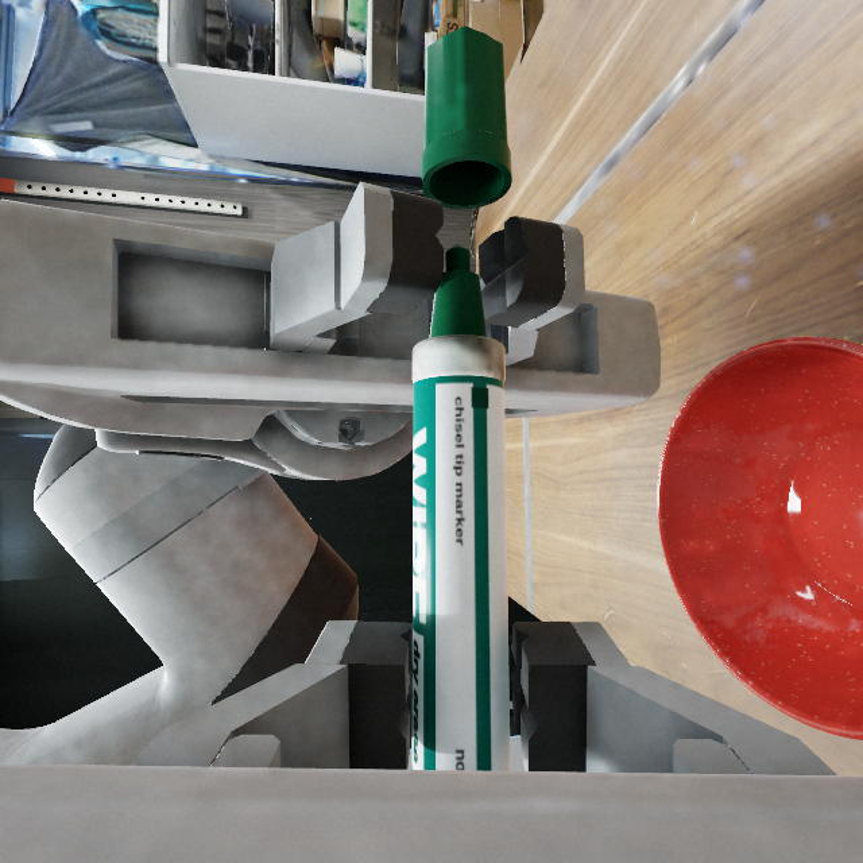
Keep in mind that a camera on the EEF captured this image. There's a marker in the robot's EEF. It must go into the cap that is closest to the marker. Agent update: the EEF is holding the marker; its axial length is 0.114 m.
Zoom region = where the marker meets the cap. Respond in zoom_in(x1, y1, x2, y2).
zoom_in(290, 50, 700, 460)
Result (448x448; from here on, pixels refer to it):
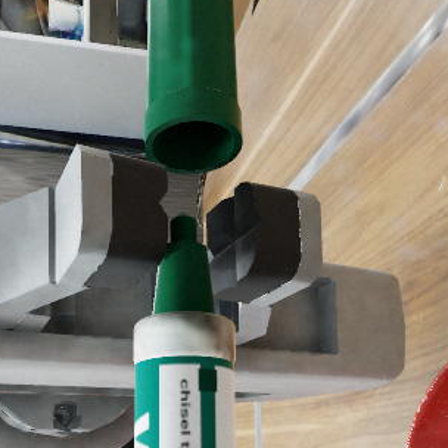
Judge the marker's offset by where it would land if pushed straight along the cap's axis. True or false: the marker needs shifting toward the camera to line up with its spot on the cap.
False
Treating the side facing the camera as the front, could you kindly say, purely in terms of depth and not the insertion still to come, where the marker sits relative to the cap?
In front of it
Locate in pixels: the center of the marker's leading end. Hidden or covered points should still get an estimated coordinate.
(183, 211)
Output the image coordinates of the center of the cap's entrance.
(193, 147)
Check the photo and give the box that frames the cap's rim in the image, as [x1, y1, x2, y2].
[151, 121, 234, 170]
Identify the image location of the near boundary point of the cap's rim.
(192, 120)
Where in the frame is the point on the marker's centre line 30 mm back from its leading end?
(184, 384)
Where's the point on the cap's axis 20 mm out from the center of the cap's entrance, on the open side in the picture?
(195, 255)
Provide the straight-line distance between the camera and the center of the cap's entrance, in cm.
10.8 cm
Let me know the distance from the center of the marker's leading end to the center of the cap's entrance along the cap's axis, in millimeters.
13.4 mm
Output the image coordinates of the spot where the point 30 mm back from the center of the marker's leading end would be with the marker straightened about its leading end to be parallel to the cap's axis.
(186, 384)
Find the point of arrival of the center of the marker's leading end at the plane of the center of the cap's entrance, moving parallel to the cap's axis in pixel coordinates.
(181, 136)
